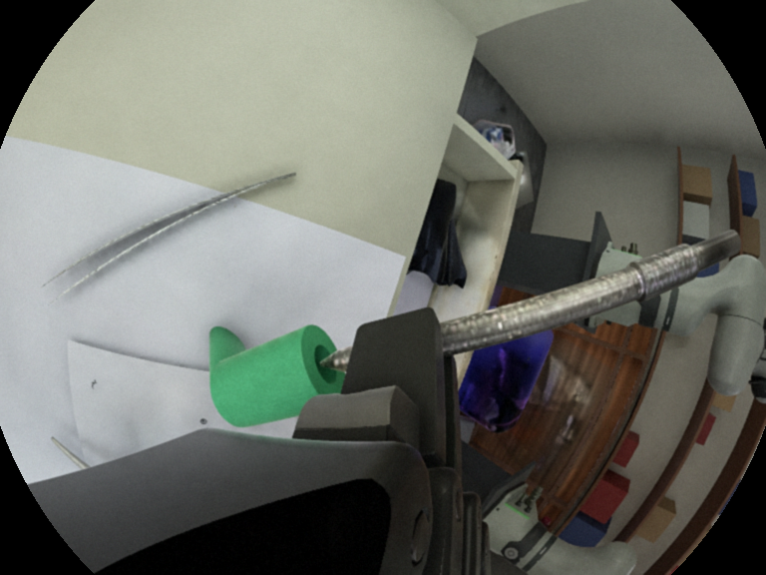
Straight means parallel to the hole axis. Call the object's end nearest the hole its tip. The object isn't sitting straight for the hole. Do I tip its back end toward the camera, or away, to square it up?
Away
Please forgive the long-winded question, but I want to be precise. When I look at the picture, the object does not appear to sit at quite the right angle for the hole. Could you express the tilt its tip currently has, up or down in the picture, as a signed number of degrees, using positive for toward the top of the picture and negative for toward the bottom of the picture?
+8°
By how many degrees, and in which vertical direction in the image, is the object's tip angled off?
8° up
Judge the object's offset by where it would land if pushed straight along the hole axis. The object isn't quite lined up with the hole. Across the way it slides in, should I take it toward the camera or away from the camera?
away
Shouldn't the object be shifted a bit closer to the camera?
No
